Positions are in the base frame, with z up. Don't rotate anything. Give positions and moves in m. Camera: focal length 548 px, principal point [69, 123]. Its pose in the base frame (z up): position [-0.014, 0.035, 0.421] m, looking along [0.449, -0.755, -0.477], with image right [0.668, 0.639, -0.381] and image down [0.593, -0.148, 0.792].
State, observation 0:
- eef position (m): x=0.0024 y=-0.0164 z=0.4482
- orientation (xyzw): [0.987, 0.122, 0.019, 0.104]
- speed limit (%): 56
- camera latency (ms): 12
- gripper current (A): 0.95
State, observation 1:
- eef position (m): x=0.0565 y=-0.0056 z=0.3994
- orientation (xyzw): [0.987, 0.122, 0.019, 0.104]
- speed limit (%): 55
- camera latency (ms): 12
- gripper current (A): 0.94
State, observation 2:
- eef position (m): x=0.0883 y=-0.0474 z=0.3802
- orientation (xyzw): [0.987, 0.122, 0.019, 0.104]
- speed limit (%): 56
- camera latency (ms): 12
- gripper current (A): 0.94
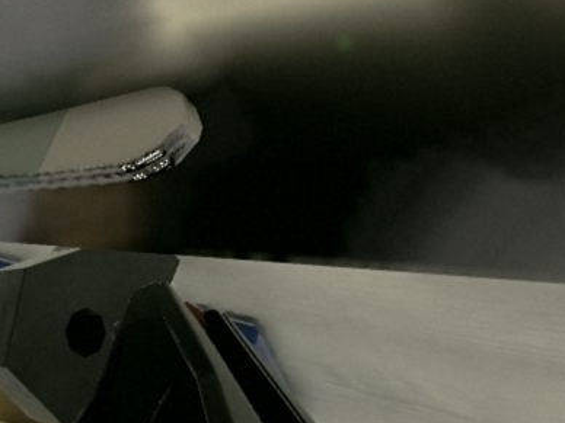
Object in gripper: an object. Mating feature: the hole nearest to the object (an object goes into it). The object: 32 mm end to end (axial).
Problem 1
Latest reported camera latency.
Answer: 12 ms

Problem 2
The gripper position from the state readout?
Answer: x=0.0883 y=-0.0474 z=0.3802

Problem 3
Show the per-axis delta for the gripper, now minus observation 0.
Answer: x=0.0859 y=-0.0310 z=-0.0680
